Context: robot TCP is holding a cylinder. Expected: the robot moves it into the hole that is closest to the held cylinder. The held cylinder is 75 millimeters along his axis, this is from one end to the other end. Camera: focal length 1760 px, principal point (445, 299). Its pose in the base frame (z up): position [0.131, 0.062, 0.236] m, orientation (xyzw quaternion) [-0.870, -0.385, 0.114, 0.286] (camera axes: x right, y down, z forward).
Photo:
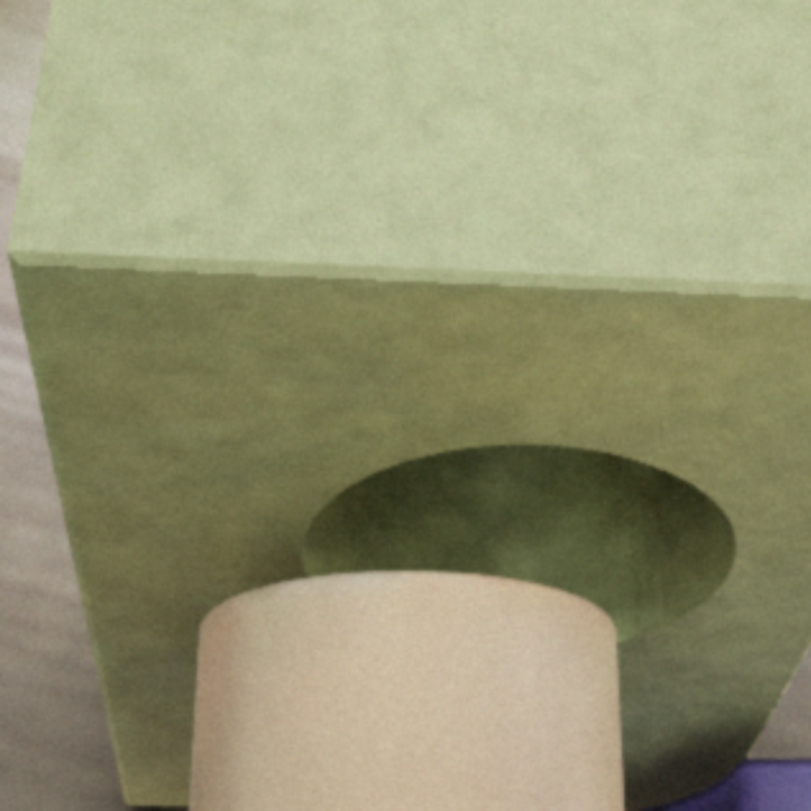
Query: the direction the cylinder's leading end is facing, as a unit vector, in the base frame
[-0.72, 0.67, 0.18]

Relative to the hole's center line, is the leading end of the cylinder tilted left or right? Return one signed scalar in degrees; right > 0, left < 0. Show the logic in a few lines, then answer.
Leading end at (406, 627)
10 mm back along its center line: (404, 736)
If it were straight, that would be at (405, 730)
The difference has a component of 0.9 px left
At about 11.12 px/mm, that's 0.9 / 11.12 = 0.1 mm
Its tail end leans asin(0.1 / 10) = 1° that way, so its leading end points right
So: 1

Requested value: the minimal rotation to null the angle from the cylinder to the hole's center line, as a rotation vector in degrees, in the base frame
[-7, -8, 0]

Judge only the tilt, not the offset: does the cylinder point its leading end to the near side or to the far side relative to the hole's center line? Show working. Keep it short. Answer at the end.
If it were straight, the cylinder would be seen about 65° from end-on
It's seen about 75° from end-on
Its tail end leans 75 - 65 = 10° to the far side, so its leading end points to the near side
So: near side

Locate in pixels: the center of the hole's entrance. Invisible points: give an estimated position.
(516, 561)

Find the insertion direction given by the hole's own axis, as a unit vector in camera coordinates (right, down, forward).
[0.00, -0.81, 0.58]

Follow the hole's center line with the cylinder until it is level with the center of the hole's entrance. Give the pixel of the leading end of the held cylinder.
(407, 560)
